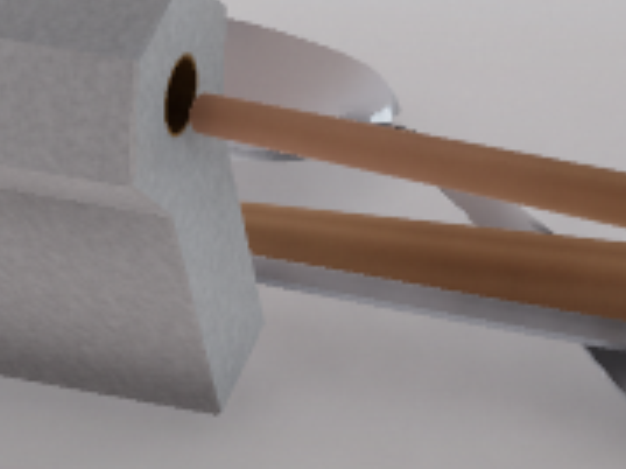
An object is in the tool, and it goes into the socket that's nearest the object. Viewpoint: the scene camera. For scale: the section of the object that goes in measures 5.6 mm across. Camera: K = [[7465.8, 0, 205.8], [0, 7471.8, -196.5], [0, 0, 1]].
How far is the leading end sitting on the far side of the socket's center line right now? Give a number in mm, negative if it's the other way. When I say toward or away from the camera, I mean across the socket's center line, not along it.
0.7
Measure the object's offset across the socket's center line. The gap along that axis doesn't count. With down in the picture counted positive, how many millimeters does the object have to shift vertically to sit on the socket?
-1.5 mm
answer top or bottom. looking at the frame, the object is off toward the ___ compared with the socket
bottom
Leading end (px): (195, 111)
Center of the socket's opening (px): (181, 95)
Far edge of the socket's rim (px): (194, 97)
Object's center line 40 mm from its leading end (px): (539, 182)
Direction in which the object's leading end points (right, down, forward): [-0.91, -0.17, 0.37]
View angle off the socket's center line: 69 degrees
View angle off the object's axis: 69 degrees
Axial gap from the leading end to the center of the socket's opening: 1.7 mm
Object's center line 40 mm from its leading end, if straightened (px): (541, 169)
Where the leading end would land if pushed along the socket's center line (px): (181, 109)
